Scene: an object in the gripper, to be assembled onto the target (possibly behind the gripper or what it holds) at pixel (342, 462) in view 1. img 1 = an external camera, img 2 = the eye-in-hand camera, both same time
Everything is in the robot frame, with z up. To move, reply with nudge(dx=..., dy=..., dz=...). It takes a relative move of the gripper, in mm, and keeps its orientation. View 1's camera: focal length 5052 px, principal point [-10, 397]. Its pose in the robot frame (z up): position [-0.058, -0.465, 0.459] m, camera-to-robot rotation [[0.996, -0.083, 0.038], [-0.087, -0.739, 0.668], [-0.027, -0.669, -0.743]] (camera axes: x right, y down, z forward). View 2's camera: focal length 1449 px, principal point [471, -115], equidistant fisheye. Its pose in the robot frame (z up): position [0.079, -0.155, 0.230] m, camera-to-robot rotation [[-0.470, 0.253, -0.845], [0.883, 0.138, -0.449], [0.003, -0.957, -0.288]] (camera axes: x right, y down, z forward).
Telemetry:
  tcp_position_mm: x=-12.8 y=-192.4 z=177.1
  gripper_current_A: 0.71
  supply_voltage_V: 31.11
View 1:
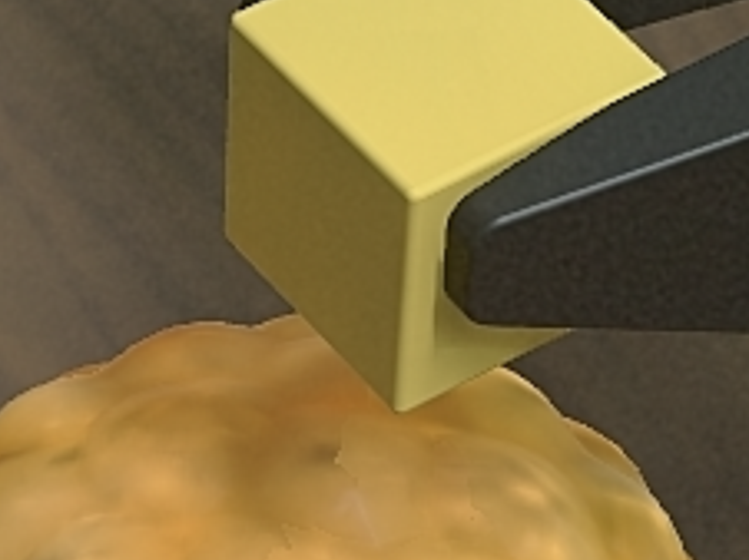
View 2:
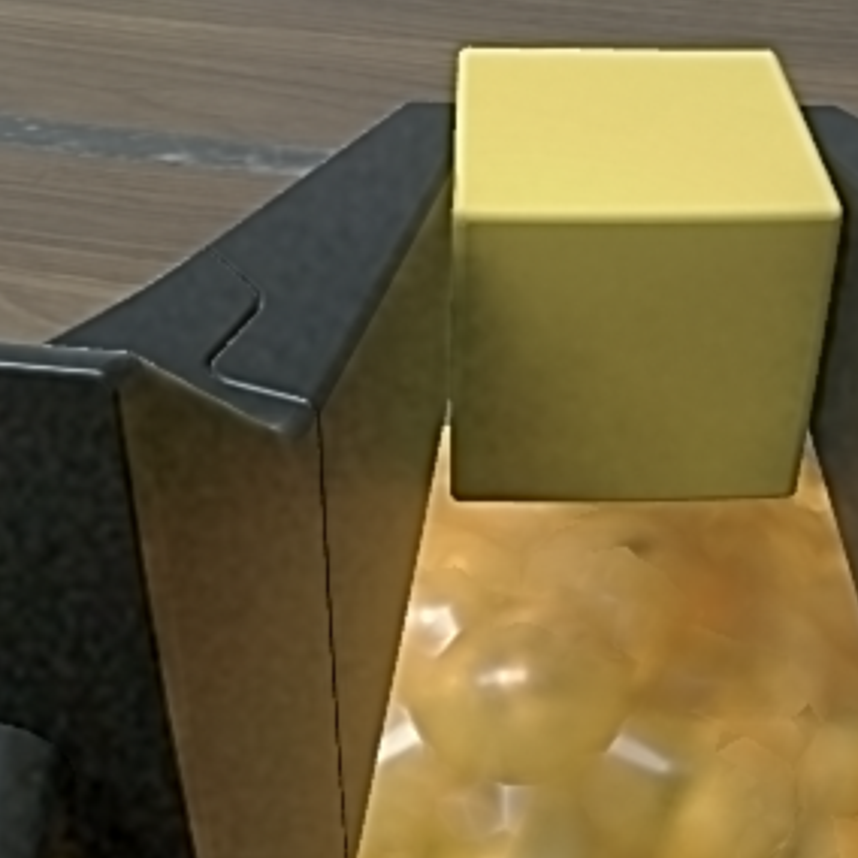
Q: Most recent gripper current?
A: 0.71 A
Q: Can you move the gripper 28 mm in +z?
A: nudge(dx=0.0, dy=0.0, dz=28.0)
